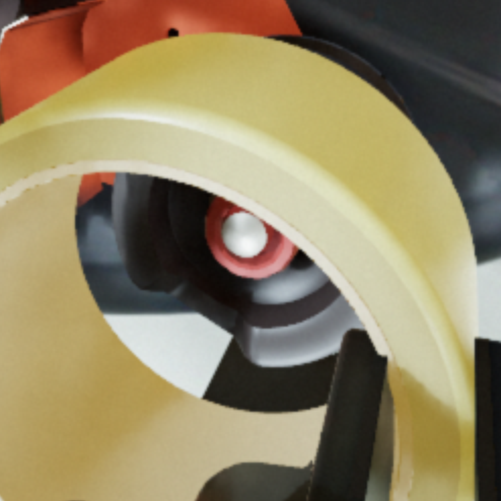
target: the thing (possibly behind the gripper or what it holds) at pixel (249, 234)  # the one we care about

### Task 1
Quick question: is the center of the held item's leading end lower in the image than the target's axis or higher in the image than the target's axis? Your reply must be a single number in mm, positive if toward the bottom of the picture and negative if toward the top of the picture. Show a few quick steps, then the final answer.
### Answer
Leading end at (235, 253), target at (249, 234)
Gap along the axis ≈ 18.6 mm
Pushed straight on, it lands at (255, 222)
Its miss has a component of 13.2 px toward the top of the picture
Scale that way ≈ 4.02 px/mm
Offset = 13.2 / 4.02 = 3.3 mm
Answer: -3.3
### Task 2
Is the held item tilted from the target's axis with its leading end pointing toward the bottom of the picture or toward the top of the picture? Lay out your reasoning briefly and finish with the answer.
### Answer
Leading end at (235, 253)
30 mm back along its center line: (188, 334)
If it were straight, that would be at (192, 322)
The difference has a component of 13.4 px toward the bottom of the picture
At about 5.28 px/mm, that's 13.4 / 5.28 = 2.5 mm
Its back end leans asin(2.5 / 30) = 5° that way, so its leading end points toward the top of the picture
Answer: up
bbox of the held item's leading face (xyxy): [35, 31, 475, 455]
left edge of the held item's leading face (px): (34, 226)
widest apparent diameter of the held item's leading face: 466 px
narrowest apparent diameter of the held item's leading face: 395 px
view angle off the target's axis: 26°
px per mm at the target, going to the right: 4.1
